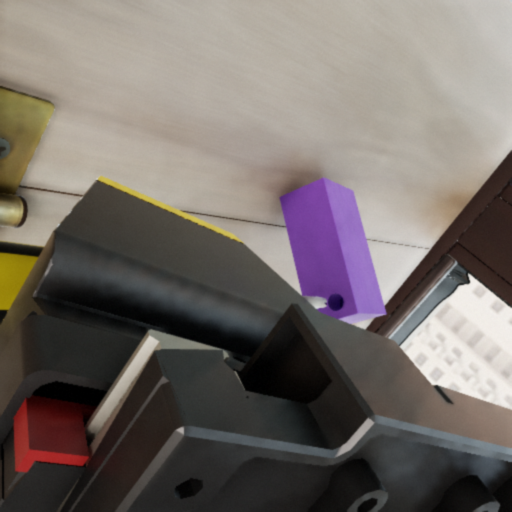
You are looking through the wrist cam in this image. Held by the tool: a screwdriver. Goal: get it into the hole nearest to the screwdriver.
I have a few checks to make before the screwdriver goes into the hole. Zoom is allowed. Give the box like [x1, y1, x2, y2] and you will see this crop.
[290, 250, 390, 350]
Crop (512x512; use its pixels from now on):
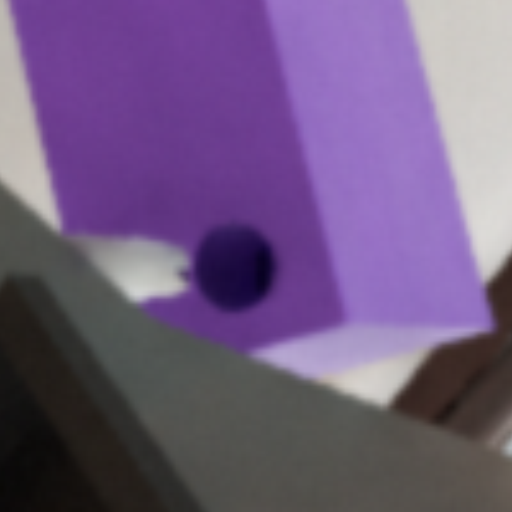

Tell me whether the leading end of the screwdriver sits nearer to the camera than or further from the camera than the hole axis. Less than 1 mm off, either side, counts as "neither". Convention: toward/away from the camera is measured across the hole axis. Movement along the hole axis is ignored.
nearer

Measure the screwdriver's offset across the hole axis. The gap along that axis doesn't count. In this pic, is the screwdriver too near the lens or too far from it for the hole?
Too near

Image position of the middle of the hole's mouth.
(234, 267)

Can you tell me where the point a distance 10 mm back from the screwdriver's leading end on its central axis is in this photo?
(129, 268)

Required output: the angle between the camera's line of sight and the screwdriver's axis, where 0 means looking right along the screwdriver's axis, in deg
27

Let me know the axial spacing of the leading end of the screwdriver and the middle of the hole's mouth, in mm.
13.2
